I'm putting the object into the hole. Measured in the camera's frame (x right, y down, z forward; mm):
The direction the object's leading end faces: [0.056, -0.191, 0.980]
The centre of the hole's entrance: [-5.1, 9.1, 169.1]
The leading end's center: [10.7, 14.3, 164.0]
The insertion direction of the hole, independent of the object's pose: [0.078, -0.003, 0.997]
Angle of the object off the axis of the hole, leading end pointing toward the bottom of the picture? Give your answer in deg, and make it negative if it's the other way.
-10.8

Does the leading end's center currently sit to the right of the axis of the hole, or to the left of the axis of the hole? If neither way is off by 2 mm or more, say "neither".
Right

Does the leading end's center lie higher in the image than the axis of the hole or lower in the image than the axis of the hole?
Lower

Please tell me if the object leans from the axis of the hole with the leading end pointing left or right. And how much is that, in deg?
1.1 degrees left
